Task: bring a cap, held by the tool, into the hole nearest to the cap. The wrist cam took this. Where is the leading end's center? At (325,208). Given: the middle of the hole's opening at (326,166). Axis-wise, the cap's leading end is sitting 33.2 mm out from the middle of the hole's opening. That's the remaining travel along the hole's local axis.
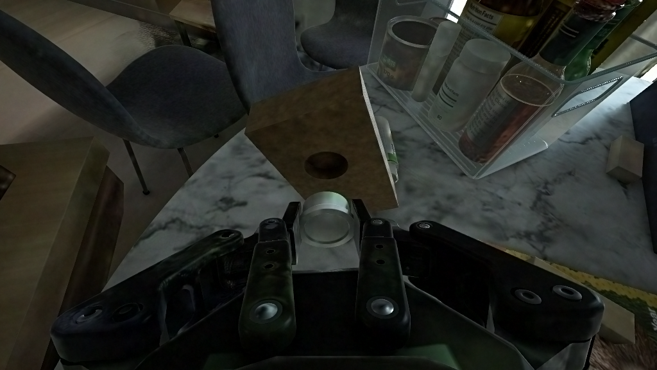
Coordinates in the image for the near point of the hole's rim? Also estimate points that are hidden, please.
(326,151)

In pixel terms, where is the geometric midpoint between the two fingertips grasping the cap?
(326,214)

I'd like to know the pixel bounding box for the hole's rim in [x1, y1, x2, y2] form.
[303, 151, 348, 179]

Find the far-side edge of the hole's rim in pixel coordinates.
(326,179)

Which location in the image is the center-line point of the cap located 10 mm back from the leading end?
(326,220)

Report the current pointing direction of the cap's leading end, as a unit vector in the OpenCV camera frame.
[-0.04, -0.64, 0.77]

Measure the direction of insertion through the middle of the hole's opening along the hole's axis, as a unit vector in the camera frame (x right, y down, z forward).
[-0.01, -0.83, 0.56]

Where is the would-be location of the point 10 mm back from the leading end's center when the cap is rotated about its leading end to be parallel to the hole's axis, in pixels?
(326,223)

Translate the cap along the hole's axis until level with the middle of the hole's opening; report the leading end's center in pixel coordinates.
(325,166)

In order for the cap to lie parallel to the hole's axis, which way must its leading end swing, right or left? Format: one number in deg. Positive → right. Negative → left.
+1

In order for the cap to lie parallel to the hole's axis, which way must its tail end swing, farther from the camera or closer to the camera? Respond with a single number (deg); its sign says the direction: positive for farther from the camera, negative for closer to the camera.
+16
